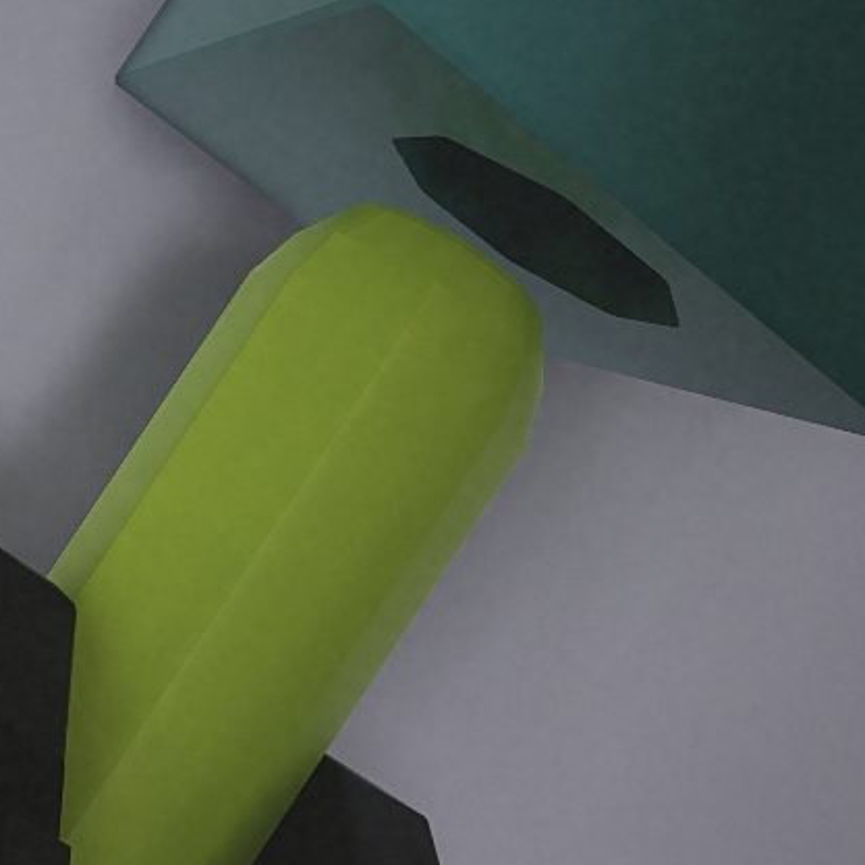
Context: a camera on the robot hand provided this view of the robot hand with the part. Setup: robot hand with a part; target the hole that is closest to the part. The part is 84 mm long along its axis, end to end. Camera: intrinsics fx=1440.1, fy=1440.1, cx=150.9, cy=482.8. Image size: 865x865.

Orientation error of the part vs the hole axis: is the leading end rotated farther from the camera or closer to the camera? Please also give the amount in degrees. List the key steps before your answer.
If it were straight, the part would be seen about 79° from end-on
It's seen about 75° from end-on
Its back end leans 79 - 75 = 4° closer to the camera, so its leading end points farther from the camera
So: 4° farther
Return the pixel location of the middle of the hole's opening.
(533, 232)
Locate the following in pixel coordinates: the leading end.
(448, 266)
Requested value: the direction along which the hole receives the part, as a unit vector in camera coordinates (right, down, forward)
[0.57, -0.82, -0.05]
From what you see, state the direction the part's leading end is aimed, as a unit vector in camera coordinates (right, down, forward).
[0.55, -0.83, 0.03]
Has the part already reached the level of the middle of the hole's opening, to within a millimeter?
no
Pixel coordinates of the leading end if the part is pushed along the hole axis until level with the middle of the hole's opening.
(491, 203)
